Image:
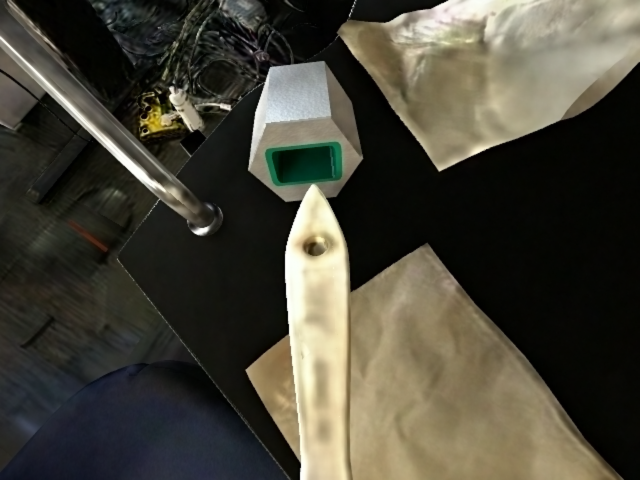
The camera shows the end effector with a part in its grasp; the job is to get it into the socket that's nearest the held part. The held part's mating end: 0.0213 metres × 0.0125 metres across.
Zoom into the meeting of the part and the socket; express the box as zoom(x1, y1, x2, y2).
zoom(120, 50, 460, 390)
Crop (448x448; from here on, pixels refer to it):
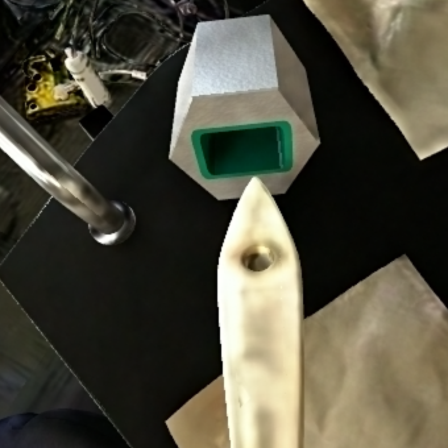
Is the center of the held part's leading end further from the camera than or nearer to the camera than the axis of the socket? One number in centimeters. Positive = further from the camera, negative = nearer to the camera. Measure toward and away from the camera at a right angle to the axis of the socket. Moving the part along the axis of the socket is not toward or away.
+0.22
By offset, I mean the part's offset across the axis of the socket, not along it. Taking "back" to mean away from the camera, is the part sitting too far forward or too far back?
too far back
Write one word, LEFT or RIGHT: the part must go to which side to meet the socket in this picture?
LEFT
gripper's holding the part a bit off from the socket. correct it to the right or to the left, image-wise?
to the left
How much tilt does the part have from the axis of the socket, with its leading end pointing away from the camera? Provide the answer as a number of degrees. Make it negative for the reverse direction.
-1
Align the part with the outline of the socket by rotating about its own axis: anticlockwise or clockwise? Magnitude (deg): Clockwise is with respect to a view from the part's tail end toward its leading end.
0 deg
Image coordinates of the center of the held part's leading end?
(256, 189)
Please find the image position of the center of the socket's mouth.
(244, 152)
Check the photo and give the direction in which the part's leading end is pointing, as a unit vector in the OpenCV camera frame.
[-0.05, -0.82, 0.57]
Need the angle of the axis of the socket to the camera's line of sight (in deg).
40
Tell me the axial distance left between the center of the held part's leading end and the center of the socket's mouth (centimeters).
1.47
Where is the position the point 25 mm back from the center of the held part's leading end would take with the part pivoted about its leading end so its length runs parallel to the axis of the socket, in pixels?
(260, 255)
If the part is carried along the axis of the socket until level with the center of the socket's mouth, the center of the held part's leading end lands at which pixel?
(255, 156)
